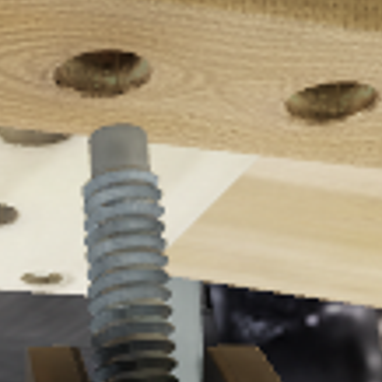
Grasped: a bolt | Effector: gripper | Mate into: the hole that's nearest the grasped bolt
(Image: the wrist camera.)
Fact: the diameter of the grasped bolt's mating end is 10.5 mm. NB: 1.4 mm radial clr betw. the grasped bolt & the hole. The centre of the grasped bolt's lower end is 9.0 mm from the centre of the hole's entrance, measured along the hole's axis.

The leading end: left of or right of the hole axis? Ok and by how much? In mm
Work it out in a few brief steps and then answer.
Leading end at [117, 135], hole at [102, 74]
Gap along the axis ≈ 9.0 mm
Pushed straight in, it lands at [114, 78]
Its miss has a component of 11.9 px right
Scale that way ≈ 7.05 px/mm
Offset = 11.9 / 7.05 = 1.7 mm
Answer: 1.7 mm right
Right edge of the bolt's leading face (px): [147, 132]
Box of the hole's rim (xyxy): [56, 51, 149, 96]
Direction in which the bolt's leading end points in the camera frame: [-0.01, -0.94, 0.35]
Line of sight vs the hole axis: 62°
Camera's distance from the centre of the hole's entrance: 18.9 cm
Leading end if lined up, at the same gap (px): [105, 131]
